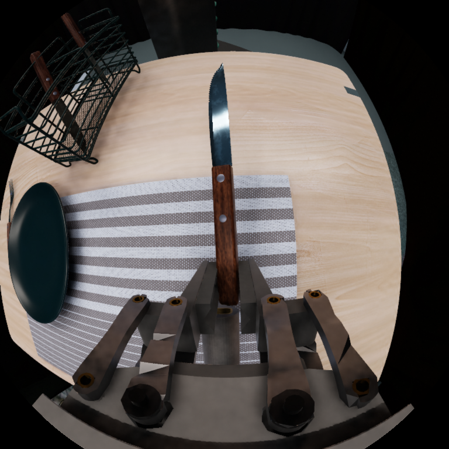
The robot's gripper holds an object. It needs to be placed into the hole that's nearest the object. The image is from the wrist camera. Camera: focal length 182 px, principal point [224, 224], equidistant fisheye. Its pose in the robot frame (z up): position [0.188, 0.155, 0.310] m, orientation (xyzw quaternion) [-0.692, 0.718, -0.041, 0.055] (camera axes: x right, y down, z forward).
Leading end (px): [229, 303]
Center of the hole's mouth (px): [219, 310]
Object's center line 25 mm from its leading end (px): [227, 271]
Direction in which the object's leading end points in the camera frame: [0.05, 1.00, 0.01]
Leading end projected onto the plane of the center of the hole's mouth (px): [229, 310]

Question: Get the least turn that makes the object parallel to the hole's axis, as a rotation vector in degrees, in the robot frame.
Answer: [0, 9, -1]

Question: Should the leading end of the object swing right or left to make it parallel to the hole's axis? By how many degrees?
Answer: 1.2 deg left

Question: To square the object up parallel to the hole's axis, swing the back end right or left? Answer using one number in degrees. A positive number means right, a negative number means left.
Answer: 1.2

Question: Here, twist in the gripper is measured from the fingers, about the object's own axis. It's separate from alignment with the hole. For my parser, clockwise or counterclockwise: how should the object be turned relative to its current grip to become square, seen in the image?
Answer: counterclockwise

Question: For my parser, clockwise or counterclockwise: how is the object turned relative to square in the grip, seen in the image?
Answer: clockwise

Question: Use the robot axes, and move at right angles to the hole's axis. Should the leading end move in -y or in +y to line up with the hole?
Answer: +y

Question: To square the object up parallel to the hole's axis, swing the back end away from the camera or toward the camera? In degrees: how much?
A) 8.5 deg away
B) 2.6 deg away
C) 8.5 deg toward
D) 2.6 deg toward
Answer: A

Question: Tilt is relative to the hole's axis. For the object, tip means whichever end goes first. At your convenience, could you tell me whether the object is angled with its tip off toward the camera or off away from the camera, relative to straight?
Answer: Away

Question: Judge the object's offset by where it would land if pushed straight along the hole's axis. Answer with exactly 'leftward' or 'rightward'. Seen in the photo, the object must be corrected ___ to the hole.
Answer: leftward

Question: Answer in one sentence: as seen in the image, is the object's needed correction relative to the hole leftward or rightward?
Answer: Its needed correction is leftward.

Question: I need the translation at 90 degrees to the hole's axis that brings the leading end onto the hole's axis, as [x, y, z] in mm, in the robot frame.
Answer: [0.0, 7.6, 0.2]

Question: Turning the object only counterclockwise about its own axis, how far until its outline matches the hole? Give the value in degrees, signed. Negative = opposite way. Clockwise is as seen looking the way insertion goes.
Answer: 13.7
